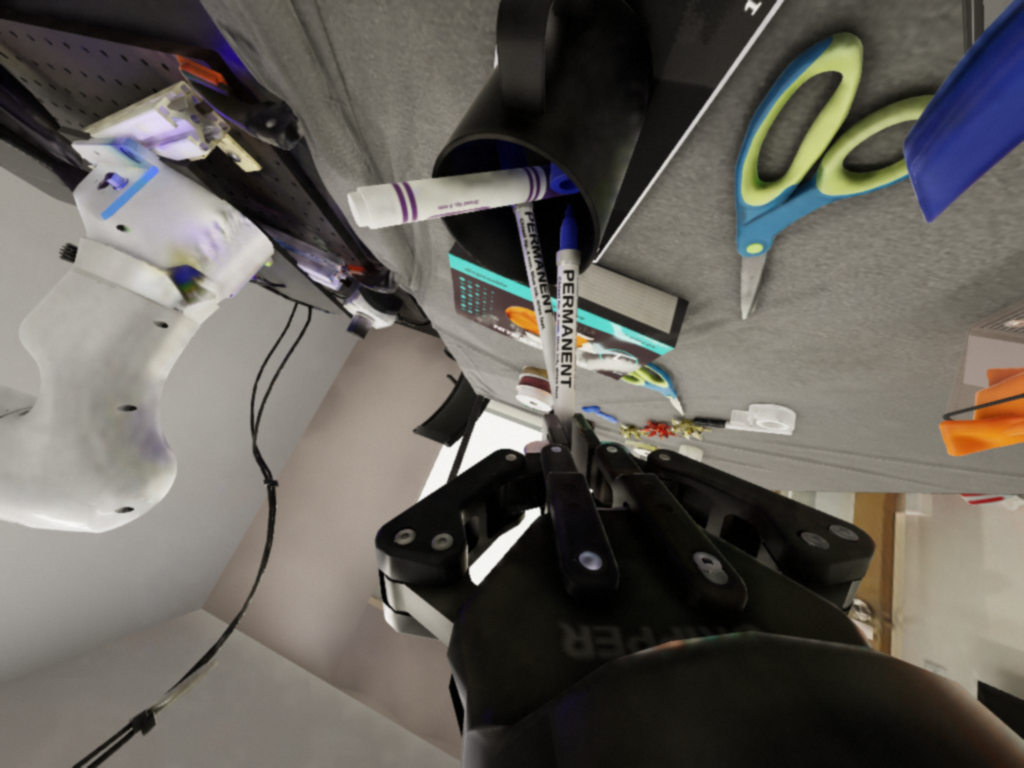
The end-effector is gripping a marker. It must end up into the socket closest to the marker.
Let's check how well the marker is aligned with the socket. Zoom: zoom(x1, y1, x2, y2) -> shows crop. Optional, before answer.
zoom(500, 160, 630, 290)
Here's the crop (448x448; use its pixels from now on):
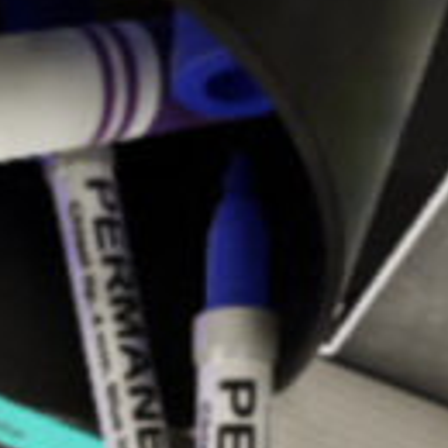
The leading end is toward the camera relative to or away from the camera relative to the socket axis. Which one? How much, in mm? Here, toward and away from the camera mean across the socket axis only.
Away, 3.2 mm
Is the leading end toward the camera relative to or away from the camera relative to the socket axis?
Away
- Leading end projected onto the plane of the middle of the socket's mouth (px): (241,97)
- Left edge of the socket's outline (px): (205,88)
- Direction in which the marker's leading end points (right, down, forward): [0.01, -1.00, -0.10]
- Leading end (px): (239,154)
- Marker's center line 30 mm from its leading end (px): (234,370)
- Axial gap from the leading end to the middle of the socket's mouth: 7.8 mm
